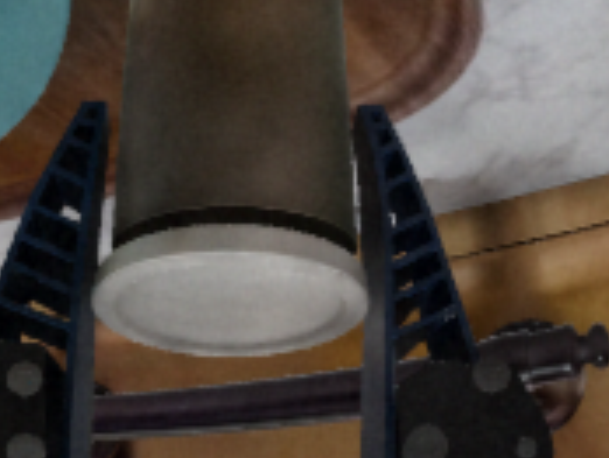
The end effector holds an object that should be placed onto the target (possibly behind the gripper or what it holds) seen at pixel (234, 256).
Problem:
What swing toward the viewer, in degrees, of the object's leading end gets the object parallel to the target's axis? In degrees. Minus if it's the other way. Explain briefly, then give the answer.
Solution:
If it were straight, the object would be seen about 72° from end-on
It's seen about 67° from end-on
Its rear end leans 72 - 67 = 5° toward the viewer, so its leading end points away from the viewer
So: +5

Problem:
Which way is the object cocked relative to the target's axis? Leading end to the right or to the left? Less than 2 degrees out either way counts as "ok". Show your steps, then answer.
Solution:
Leading end at (230, 285)
10 mm back along its center line: (230, 345)
If it were straight, that would be at (230, 347)
The difference has a component of 0.6 px to the left
At about 6.68 px/mm, that's 0.6 / 6.68 = 0.1 mm
Its rear end leans asin(0.1 / 10) = 1° that way, so its leading end points to the right
So: ok
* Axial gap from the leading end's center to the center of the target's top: 4.6 mm
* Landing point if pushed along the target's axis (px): (230, 257)
